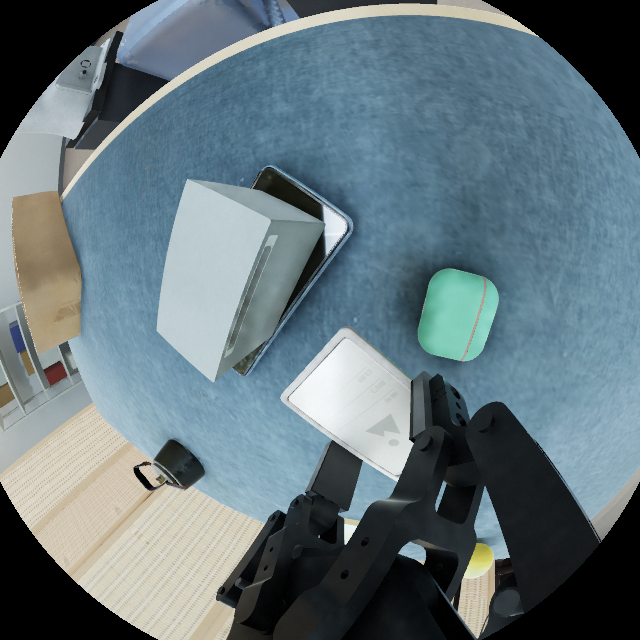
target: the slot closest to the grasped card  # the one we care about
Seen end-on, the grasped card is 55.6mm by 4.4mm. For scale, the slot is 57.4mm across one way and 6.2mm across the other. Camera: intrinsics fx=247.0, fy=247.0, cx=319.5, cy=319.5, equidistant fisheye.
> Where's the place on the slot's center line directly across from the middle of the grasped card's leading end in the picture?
(315, 351)
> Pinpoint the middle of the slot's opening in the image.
(246, 303)
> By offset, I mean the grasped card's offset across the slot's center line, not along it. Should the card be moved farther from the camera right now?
No
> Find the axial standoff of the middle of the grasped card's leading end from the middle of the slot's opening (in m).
0.037
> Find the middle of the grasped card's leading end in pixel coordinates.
(307, 365)
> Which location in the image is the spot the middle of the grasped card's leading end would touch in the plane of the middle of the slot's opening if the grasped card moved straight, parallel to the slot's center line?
(243, 320)
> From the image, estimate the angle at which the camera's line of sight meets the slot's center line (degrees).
68
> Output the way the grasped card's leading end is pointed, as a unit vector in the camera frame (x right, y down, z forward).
[-0.77, -0.64, 0.02]
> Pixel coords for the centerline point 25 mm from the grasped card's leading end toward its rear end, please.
(349, 398)
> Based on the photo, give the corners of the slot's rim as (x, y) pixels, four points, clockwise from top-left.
(265, 246), (273, 245), (233, 346), (226, 351)
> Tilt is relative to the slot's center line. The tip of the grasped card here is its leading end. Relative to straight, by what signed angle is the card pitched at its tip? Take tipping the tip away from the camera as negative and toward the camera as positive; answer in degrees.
+6°
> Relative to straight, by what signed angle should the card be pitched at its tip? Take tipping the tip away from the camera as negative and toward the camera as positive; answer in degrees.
-6°
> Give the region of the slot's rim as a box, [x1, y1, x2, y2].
[226, 245, 273, 351]
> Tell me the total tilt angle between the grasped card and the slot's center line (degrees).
8
